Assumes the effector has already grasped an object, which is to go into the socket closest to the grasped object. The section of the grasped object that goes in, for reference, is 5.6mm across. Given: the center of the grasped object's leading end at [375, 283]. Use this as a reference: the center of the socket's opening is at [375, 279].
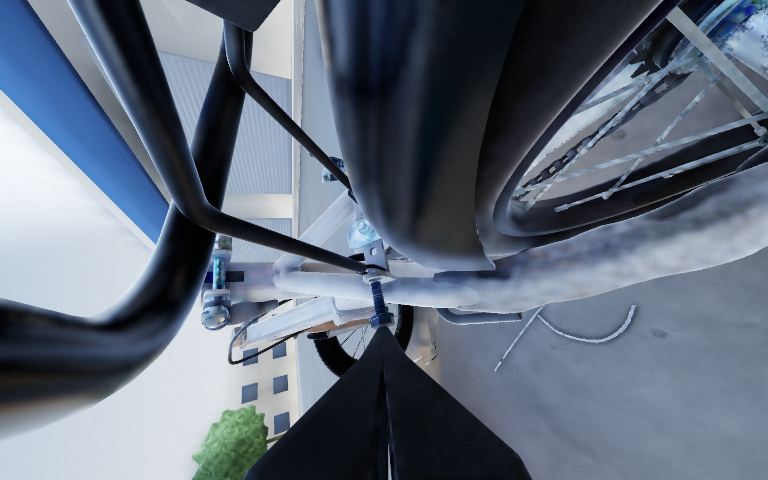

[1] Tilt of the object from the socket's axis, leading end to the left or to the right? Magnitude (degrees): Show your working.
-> Leading end at [375, 283]
20 mm back along its center line: [382, 322]
If it were straight, that would be at [383, 323]
The difference has a component of 0.7 px to the left
At about 2.09 px/mm, that's 0.7 / 2.09 = 0.3 mm
Its tail end leans asin(0.3 / 20) = 1° that way, so its leading end points to the right
Answer: 1° right
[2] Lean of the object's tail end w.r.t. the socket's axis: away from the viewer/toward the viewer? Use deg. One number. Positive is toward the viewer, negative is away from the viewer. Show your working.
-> If it were straight, the object would be seen about 76° from end-on
It's seen about 68° from end-on
Its tail end leans 76 - 68 = 8° toward the viewer, so its leading end points away from the viewer
Answer: +8
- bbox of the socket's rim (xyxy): [368, 277, 381, 281]
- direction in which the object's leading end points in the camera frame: [-0.19, -0.83, 0.53]
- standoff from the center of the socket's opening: 2.2 mm
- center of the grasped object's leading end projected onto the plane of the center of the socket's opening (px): [374, 279]
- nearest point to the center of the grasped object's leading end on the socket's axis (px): [376, 283]
